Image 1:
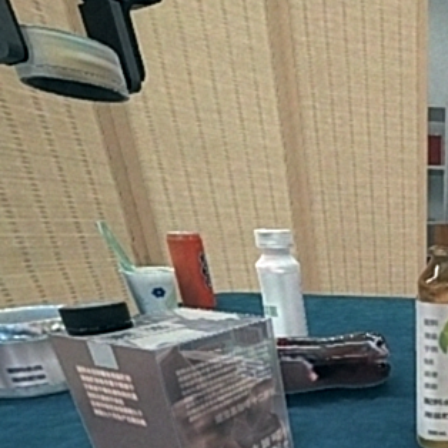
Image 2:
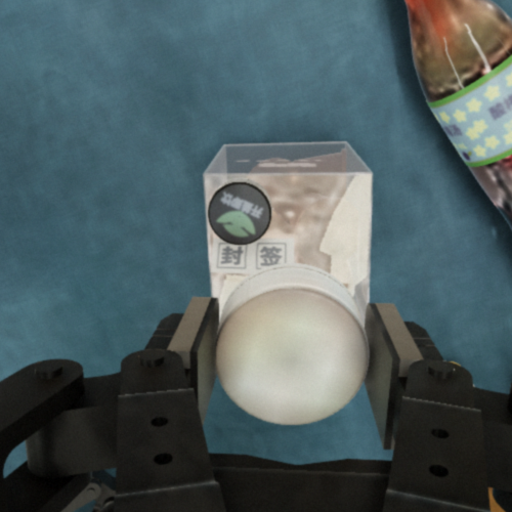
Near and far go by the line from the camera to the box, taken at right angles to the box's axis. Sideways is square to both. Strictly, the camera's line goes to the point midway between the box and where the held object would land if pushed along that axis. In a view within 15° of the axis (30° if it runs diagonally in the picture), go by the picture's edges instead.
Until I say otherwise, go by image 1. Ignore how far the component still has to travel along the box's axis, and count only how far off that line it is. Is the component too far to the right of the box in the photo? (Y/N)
N

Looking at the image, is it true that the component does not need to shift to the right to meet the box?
No

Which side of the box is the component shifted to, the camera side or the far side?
The far side, 13 mm.

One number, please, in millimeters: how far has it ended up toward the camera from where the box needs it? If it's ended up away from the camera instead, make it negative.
-13 mm

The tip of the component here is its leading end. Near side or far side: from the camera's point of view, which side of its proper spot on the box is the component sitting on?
Far side
